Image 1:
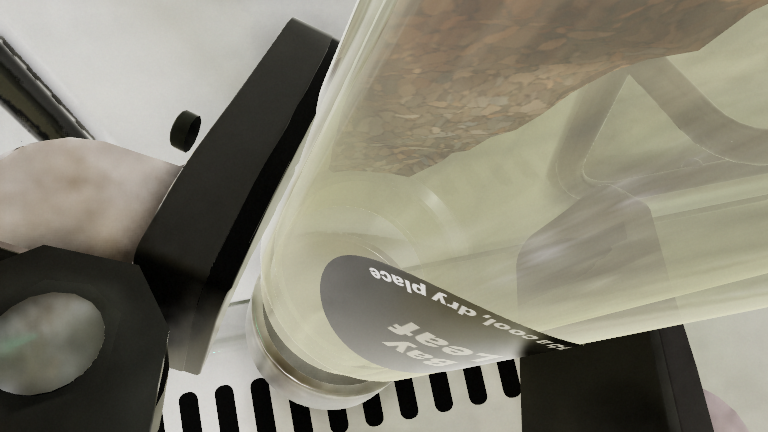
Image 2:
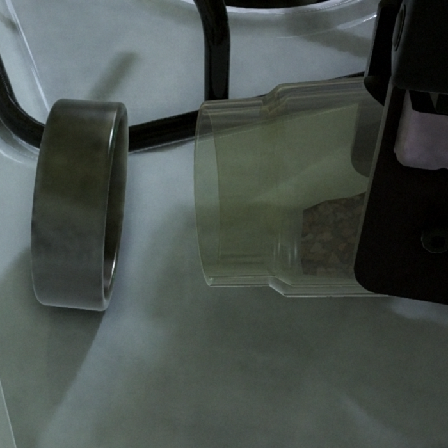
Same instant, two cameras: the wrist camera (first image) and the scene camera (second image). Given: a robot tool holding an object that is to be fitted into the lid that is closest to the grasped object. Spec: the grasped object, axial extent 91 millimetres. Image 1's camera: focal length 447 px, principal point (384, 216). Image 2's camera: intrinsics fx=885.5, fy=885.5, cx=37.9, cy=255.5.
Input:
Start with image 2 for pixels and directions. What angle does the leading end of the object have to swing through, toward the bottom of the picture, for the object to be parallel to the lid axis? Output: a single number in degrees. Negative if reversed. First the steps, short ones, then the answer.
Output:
Leading end at (207, 194)
30 mm back along its center line: (362, 187)
If it were straight, that would be at (359, 207)
The difference has a component of 19.6 px toward the top of the picture
At about 5.08 px/mm, that's 19.6 / 5.08 = 3.9 mm
Its rear end leans asin(3.9 / 30) = 7° that way, so its leading end points toward the bottom of the picture
Answer: -7
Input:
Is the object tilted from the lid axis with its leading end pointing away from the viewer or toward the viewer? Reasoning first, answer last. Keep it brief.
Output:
If it were straight, the object would be seen about 91° from end-on
It's seen about 82° from end-on
Its rear end leans 91 - 82 = 9° toward the viewer, so its leading end points away from the viewer
Answer: away
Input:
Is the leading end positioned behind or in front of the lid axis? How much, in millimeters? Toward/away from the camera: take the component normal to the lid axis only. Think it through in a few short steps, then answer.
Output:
Image 2: leading end at (207, 194), lid at (116, 207)
Image 1: leading end at (352, 281), lid at (342, 305)
Let g be the gap along the axis, d the offset away from image 2's camera, and s the offset downward in image 2
s ≈ -4.3 mm
In image 2 it looks 18.4 mm out along the axis: 1.0 g + 0.09 d = 18.4
In image 1 it looks -1.1 mm across the axis (right is positive): -0.99 d + 0.15 s = -1.1
Solving: g = 18.4 mm, d = 0.5 mm
Answer: behind, 0.5 mm
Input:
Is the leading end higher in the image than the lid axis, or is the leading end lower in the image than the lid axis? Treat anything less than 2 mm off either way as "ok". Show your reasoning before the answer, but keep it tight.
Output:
Leading end at (207, 194), lid at (116, 207)
Gap along the axis ≈ 18.5 mm
Pushed straight in, it lands at (118, 187)
Its miss has a component of 20.7 px toward the top of the picture
Scale that way ≈ 4.79 px/mm
Offset = 20.7 / 4.79 = 4.3 mm
Answer: higher
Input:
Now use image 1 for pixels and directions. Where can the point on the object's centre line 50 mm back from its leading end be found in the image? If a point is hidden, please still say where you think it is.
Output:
(486, 168)
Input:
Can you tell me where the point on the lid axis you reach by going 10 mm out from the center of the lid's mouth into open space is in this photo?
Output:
(354, 287)
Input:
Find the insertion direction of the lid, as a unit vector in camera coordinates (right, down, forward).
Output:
[-0.35, 0.56, 0.75]
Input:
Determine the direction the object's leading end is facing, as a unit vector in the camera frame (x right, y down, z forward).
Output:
[-0.38, 0.39, 0.84]
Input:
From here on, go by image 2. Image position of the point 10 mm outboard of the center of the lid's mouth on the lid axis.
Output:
(164, 211)
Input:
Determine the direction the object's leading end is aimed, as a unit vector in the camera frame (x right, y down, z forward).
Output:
[-0.95, 0.03, 0.32]
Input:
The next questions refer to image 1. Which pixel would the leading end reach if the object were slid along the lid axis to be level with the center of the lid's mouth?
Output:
(329, 315)
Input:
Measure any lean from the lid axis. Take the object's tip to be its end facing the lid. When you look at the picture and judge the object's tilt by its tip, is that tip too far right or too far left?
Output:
The tip is too far left.
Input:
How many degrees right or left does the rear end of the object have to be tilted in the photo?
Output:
2° left.
